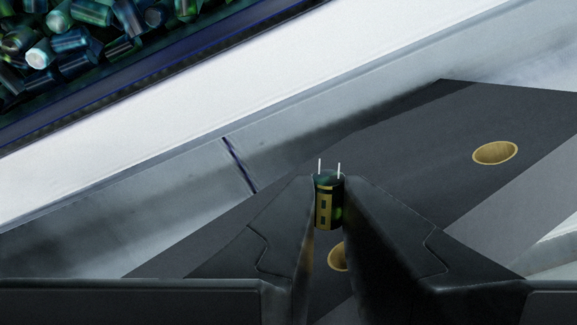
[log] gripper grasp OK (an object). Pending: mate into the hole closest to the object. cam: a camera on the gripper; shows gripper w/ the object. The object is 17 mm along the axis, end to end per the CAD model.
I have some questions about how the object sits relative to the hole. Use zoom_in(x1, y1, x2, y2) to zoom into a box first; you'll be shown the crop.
zoom_in(190, 85, 430, 325)
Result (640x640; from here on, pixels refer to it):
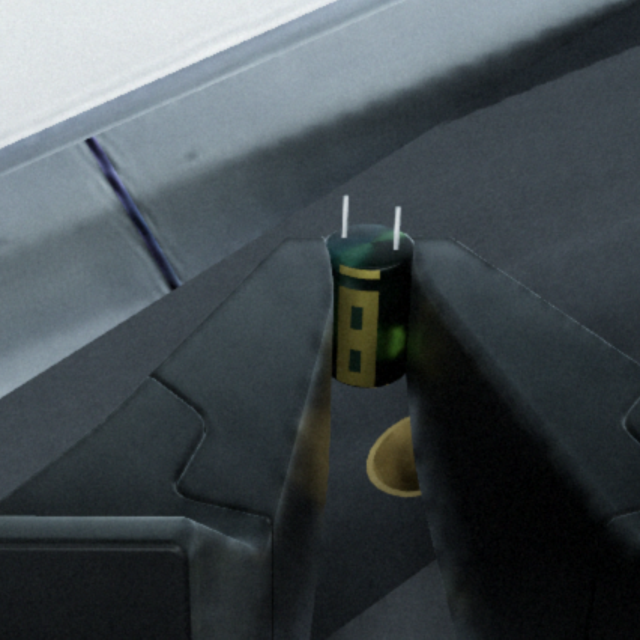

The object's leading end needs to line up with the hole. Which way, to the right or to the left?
right

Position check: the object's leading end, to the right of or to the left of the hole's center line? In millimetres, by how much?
left, 2 mm

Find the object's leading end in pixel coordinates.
(364, 365)

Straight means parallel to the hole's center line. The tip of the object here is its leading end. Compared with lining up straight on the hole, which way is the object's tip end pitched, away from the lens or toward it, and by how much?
Away from the lens, 5°

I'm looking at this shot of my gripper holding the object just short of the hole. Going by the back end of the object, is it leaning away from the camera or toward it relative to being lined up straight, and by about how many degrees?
Toward the camera, 5°

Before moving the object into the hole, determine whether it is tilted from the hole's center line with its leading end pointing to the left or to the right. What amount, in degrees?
left, 23°

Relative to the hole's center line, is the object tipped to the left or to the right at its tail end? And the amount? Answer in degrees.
right, 23°

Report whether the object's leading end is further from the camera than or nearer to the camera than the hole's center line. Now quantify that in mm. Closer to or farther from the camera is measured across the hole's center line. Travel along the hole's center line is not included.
nearer, 5 mm

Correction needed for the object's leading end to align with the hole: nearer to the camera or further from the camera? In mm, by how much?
further, 5 mm

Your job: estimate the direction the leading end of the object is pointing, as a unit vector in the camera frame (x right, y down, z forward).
[0.00, 0.89, 0.45]

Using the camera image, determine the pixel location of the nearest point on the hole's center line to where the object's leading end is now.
(367, 332)

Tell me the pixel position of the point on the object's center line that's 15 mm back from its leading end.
(370, 225)

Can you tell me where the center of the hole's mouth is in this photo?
(423, 450)

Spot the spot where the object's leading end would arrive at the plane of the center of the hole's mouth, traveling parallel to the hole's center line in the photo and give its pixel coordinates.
(423, 487)

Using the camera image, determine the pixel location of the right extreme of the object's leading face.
(407, 361)

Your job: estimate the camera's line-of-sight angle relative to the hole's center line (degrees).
53°
